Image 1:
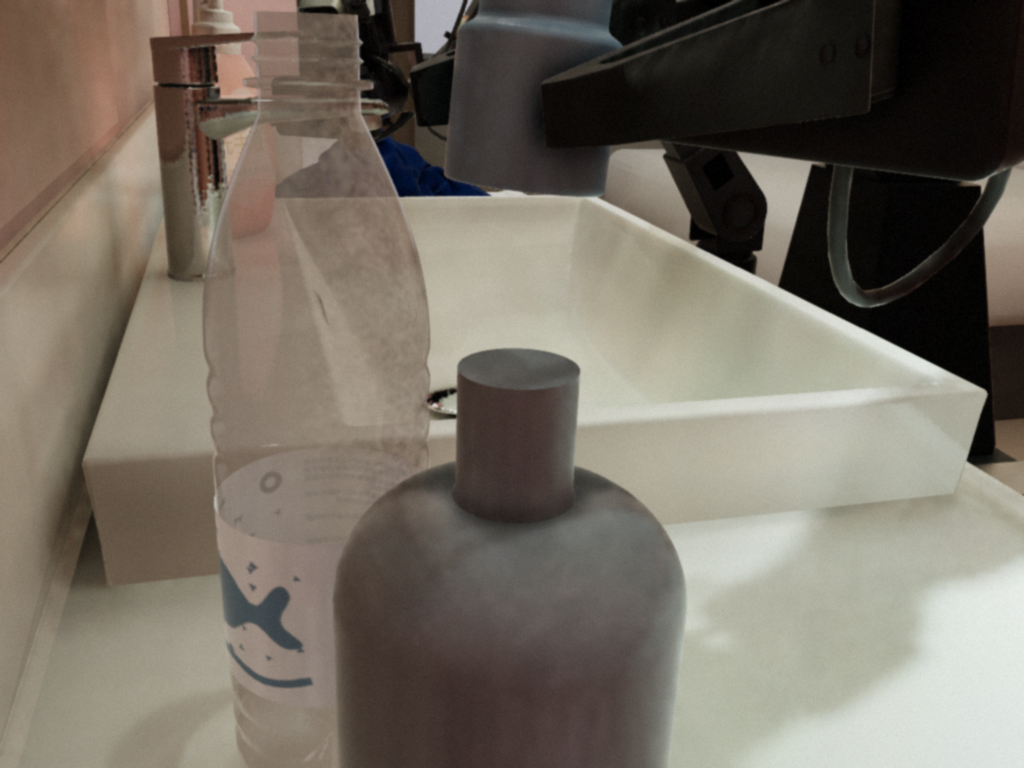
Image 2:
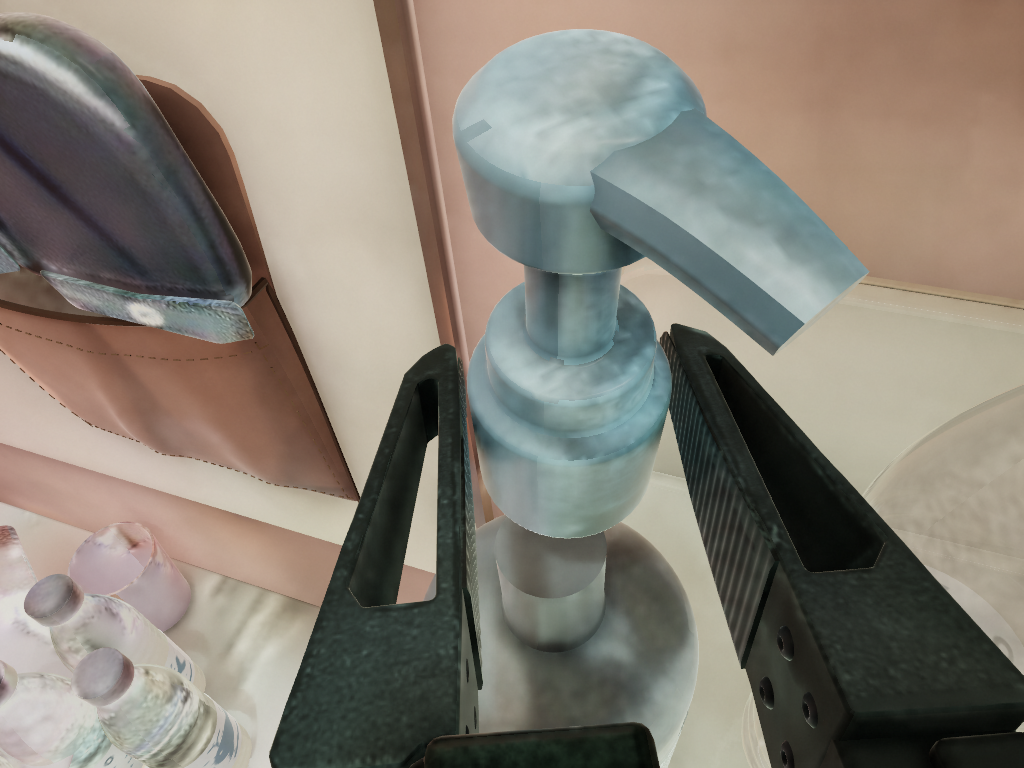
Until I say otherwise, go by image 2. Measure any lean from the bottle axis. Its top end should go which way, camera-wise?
Away from the camera.

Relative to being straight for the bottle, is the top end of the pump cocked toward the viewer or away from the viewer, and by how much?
Toward the viewer, 7°

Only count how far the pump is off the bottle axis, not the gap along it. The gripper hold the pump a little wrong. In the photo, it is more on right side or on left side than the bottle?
Right side

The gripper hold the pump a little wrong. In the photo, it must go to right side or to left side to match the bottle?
Left side

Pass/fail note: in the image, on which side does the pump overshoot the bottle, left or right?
Right

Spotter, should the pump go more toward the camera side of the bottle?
No

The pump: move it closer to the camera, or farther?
Farther
